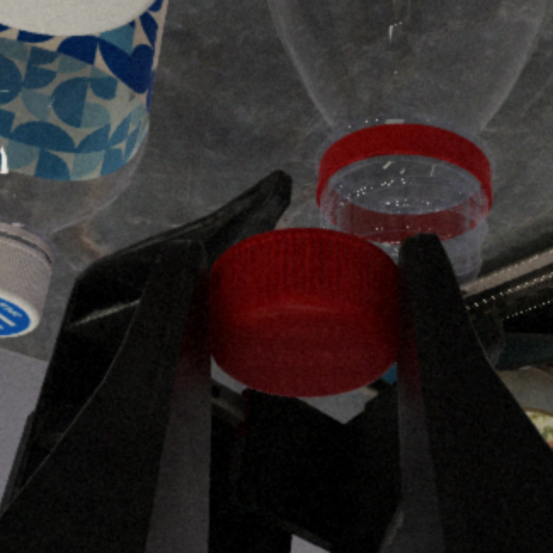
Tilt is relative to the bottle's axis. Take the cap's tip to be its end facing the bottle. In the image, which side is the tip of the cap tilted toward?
Left
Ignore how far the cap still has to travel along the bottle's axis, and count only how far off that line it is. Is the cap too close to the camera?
Yes.
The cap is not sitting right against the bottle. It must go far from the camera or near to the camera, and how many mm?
Far from the camera, by 3.4 mm.
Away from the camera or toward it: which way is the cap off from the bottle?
toward
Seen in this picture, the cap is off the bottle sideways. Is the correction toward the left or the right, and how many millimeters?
Toward the right, 14.5 mm
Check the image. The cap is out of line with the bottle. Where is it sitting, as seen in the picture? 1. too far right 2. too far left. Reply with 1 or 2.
2
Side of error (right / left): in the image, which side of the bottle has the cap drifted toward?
Left
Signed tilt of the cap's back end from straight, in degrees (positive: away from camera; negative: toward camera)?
-6.1°
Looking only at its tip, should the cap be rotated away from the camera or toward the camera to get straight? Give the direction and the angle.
Toward the camera, 6.1°
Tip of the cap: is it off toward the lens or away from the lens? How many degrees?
Away from the lens, 6.1°
